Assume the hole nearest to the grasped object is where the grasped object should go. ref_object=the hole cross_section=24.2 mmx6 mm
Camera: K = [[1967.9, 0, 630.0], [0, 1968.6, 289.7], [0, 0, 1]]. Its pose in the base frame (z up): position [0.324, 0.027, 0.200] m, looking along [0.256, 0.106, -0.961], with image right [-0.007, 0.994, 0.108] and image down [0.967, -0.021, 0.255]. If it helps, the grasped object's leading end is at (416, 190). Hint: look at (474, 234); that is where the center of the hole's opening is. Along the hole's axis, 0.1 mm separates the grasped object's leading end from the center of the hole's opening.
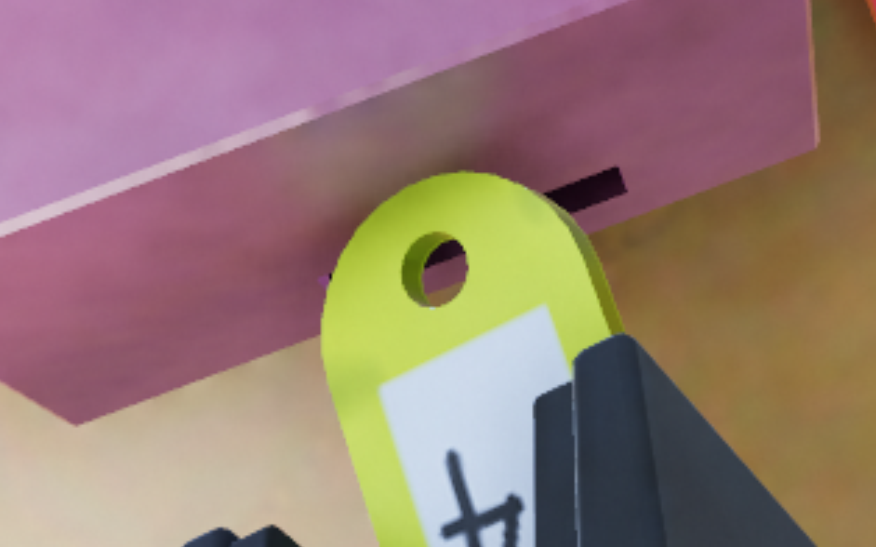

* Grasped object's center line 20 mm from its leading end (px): (505, 452)
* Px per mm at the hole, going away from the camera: 4.8
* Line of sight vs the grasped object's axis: 68 degrees
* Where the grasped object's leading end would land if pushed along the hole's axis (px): (416, 190)
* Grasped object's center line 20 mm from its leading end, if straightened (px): (505, 450)
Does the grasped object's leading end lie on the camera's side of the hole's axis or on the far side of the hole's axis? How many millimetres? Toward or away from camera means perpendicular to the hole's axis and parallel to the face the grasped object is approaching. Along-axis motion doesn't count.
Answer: Camera's side, 12 mm
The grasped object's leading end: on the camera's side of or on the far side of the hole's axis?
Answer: Camera's side
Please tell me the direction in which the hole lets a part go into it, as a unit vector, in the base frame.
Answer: [-0.78, -0.28, -0.57]
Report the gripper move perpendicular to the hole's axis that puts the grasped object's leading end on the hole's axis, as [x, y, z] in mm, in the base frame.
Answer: [5.6, 4.3, -9.8]
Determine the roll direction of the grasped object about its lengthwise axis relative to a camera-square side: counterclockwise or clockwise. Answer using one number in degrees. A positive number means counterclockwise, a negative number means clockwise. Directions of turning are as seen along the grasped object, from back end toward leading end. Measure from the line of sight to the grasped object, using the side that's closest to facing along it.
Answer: 25
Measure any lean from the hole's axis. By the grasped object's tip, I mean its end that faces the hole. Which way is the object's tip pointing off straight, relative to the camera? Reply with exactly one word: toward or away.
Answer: toward
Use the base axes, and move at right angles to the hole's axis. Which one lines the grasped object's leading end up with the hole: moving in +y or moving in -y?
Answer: +y
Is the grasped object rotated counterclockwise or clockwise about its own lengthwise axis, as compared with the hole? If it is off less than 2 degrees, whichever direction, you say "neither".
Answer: Counterclockwise
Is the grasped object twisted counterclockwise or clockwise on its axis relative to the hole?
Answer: Counterclockwise
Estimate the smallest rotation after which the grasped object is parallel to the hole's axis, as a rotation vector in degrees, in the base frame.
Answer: [0, -1, 0]
